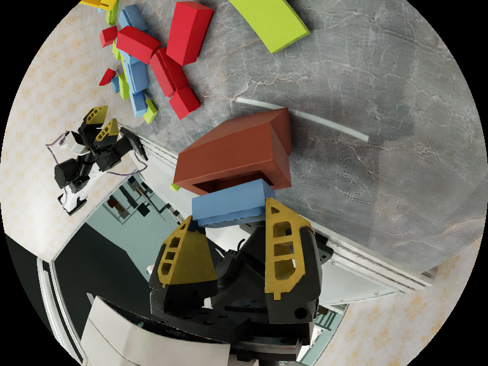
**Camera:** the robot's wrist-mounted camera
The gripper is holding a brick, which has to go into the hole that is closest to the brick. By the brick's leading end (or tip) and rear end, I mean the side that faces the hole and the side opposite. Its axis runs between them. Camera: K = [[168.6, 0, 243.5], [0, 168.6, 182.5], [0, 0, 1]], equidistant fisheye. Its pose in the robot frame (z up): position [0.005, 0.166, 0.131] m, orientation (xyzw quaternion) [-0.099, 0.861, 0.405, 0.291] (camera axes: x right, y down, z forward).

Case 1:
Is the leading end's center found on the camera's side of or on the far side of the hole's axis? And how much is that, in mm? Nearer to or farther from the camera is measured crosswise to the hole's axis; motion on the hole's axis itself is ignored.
Unclear from this view: probably between 9.0 mm to the camera's side and 2.0 mm to the far side. I'd look again from closer, or from another side.

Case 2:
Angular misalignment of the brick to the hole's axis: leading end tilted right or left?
left

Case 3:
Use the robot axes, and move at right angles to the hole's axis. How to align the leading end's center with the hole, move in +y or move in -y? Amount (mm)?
Hard to tell from this view: probably between 4.0 mm -y and 6.0 mm +y. A closer look or another angle would help.
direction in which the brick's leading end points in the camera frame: [-0.12, -0.92, 0.37]
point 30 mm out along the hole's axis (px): [231, 219]
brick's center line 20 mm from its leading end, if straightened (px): [231, 217]

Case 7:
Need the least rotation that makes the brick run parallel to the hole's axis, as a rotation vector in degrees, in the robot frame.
[2, 7, -1]
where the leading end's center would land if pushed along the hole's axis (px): [232, 185]

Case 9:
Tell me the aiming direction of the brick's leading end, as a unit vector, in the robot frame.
[0.62, -0.33, -0.71]
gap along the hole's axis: 8.2 mm
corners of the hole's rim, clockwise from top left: [191, 184], [260, 169], [274, 185], [213, 195]
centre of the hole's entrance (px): [232, 185]
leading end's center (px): [232, 194]

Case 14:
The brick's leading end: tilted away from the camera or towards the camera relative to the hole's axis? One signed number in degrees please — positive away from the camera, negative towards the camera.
0

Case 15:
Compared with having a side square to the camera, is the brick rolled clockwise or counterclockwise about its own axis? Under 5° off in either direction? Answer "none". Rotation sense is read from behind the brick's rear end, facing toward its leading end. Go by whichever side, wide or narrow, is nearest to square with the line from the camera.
counterclockwise
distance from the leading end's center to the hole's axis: 0.6 mm
